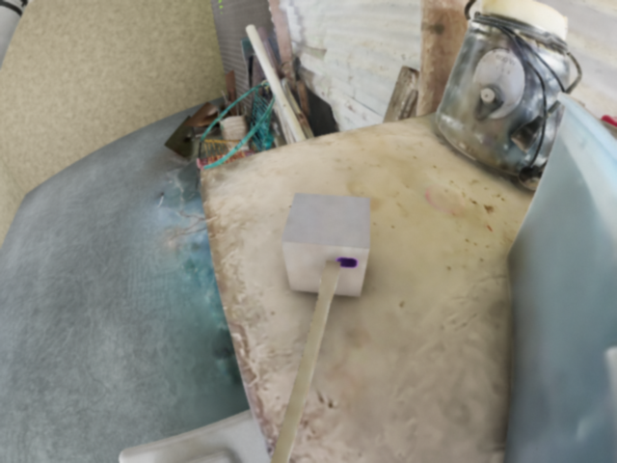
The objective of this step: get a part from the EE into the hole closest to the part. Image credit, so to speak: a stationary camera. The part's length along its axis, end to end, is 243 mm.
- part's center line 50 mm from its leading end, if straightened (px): (321, 353)
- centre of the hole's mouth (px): (346, 262)
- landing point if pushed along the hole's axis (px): (333, 259)

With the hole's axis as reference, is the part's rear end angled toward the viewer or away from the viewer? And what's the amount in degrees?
toward, 2 degrees
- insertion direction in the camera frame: [0.16, -0.73, 0.67]
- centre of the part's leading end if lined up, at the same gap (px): (346, 265)
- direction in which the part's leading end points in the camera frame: [0.24, -0.69, 0.68]
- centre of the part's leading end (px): (333, 261)
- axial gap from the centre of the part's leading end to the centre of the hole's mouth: 1.6 mm
